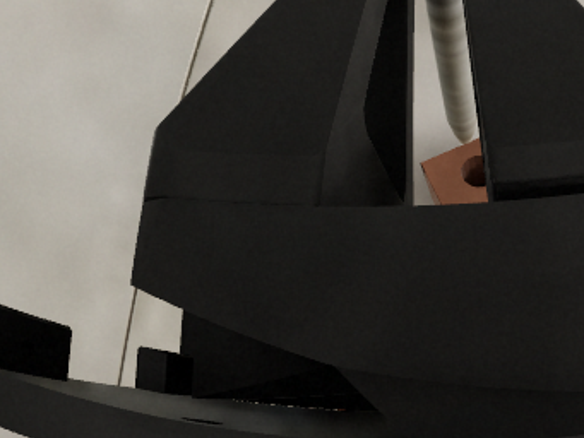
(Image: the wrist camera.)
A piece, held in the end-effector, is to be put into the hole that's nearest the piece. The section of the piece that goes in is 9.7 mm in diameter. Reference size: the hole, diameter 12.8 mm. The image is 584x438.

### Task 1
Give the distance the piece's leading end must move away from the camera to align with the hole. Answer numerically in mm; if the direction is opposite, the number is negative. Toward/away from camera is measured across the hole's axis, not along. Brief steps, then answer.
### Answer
Leading end at (465, 137), hole at (478, 171)
Gap along the axis ≈ 27.5 mm
Pushed straight in, it lands at (469, 167)
Its miss has a component of 4.4 px farther from the camera
Scale that way ≈ 2.46 px/mm
Offset = 4.4 / 2.46 = 1.8 mm
Final answer: -1.8
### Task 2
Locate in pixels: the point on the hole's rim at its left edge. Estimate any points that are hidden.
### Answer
(461, 173)
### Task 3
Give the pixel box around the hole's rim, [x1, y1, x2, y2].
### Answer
[461, 155, 496, 187]
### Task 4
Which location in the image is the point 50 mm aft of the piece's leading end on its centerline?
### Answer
(454, 59)
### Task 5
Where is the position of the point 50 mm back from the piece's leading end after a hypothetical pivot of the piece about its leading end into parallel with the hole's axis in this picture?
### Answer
(453, 59)
